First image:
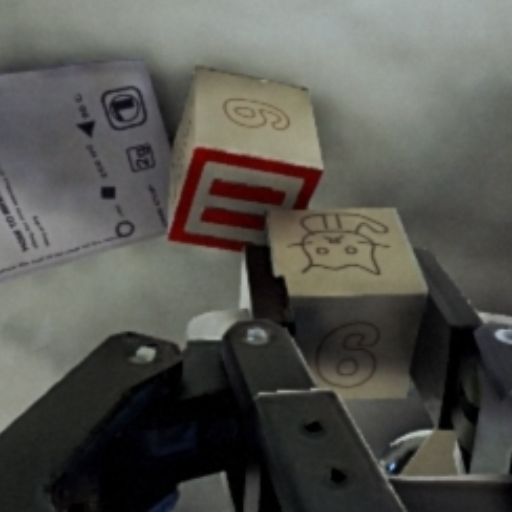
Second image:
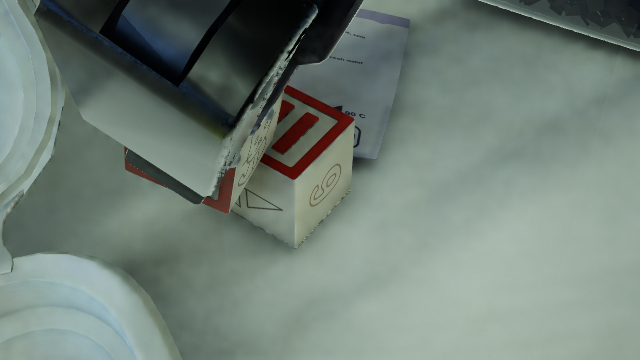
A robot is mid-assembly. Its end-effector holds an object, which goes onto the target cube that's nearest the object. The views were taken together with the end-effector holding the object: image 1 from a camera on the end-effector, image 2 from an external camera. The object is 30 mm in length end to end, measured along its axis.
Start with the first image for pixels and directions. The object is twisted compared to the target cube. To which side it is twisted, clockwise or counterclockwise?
Counterclockwise
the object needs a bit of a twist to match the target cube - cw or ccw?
cw
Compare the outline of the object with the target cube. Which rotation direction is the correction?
Clockwise
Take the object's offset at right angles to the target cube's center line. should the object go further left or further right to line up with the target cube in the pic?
further left
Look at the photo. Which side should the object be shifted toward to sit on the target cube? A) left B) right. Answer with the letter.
A
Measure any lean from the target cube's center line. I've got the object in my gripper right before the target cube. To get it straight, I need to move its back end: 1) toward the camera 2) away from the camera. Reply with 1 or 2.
2
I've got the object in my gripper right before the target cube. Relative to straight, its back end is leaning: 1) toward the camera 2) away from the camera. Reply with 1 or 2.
1
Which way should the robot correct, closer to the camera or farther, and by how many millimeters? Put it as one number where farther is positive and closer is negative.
-17.7 mm
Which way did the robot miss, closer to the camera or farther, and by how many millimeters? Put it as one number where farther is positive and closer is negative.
+17.7 mm
